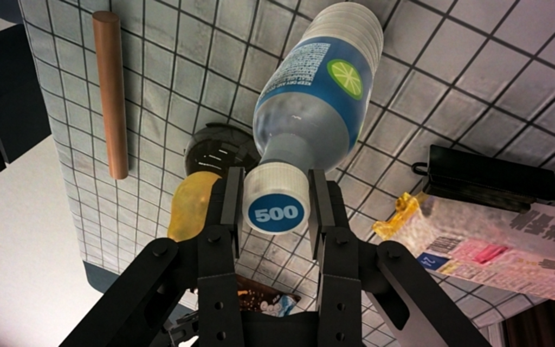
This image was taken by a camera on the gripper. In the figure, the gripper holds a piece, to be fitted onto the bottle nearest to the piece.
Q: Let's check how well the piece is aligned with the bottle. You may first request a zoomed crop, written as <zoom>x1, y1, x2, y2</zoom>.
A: <zoom>200, 120, 320, 240</zoom>
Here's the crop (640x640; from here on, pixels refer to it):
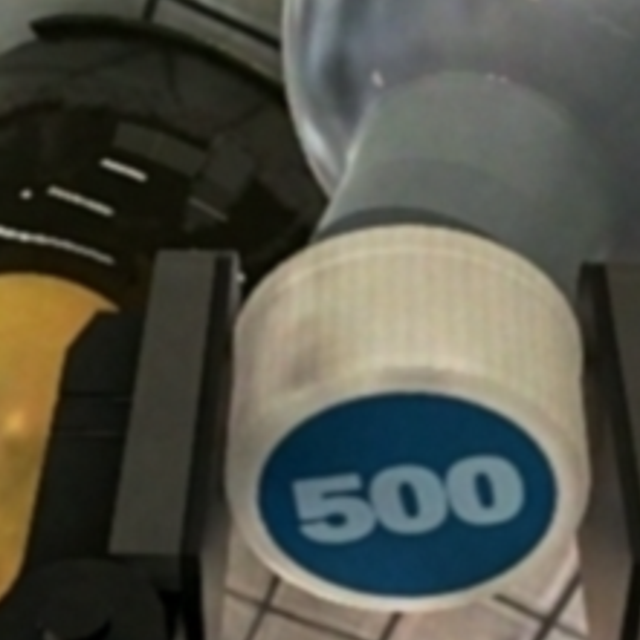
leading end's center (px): (406, 360)
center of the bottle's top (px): (425, 315)
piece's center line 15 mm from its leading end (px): (407, 481)
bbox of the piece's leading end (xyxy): [231, 225, 581, 480]
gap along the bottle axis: 6 mm
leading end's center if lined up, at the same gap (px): (403, 359)
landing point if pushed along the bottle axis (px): (427, 315)
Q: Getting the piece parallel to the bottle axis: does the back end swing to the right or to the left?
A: left
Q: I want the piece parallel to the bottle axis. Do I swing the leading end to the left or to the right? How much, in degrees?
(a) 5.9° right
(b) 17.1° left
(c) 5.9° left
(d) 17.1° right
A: d
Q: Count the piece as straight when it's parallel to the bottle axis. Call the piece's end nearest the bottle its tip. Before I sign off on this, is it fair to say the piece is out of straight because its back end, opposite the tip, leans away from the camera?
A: No
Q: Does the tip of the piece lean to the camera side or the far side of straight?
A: It leans to the far side, by 6.9°.
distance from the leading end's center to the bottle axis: 0 mm
